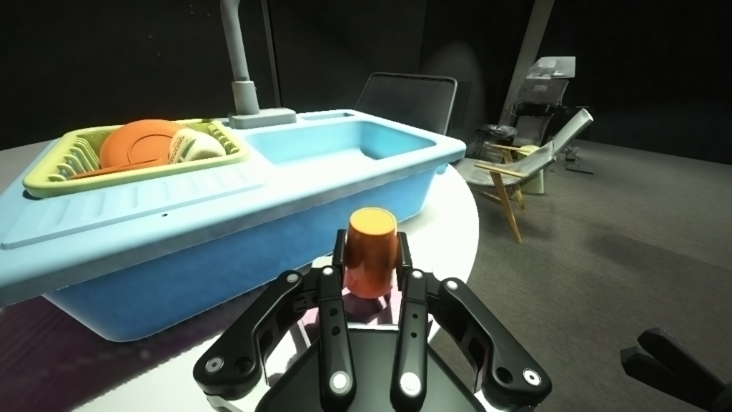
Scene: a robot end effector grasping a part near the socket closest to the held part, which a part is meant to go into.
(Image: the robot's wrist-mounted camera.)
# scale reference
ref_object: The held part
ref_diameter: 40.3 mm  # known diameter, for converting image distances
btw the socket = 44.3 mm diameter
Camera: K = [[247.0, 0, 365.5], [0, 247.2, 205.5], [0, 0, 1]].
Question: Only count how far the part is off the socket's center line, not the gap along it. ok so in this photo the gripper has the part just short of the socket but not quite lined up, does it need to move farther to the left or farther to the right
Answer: farther to the left
